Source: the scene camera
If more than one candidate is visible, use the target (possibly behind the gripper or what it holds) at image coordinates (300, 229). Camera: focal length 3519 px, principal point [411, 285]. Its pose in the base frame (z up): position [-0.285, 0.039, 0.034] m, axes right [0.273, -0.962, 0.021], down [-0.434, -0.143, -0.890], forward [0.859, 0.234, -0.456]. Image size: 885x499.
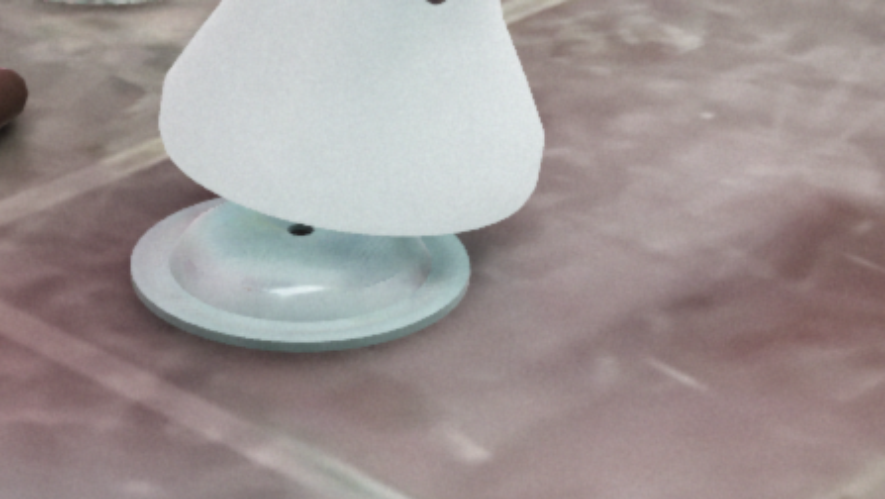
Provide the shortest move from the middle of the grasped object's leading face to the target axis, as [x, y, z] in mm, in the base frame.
[-16.3, 2.3, 0.0]

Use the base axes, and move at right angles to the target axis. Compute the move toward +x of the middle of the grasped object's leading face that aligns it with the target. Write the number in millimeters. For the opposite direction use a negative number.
-16.3

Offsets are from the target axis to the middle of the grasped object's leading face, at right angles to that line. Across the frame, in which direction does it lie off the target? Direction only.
right

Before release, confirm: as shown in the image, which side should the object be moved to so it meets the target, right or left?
Left

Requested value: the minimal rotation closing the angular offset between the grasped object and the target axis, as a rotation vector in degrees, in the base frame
[-6, -5, 0]

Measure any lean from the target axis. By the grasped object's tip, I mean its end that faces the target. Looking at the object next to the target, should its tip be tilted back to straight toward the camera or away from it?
Its tip should be tilted back away from the camera.

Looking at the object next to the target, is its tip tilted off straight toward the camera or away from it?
Its tip is tilted off toward the camera.

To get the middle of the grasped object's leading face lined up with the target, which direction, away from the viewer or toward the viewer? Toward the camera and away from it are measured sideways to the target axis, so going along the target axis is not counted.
toward

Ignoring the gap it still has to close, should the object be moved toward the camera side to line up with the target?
Yes

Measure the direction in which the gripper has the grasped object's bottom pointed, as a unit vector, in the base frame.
[-0.08, 0.11, -0.99]

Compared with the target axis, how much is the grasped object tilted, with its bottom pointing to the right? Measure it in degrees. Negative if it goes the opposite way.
-7

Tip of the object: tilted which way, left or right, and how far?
7° to the left

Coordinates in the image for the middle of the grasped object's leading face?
[347, 157]

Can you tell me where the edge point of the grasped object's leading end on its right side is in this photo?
[534, 182]

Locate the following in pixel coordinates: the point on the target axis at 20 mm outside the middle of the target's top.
[301, 106]

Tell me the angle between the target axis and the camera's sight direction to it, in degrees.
64°

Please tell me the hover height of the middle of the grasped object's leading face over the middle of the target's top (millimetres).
4.9 mm

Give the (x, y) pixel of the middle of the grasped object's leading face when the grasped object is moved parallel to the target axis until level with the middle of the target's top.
[346, 186]

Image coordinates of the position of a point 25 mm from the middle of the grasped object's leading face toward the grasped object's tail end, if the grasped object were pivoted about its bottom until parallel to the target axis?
[349, 5]
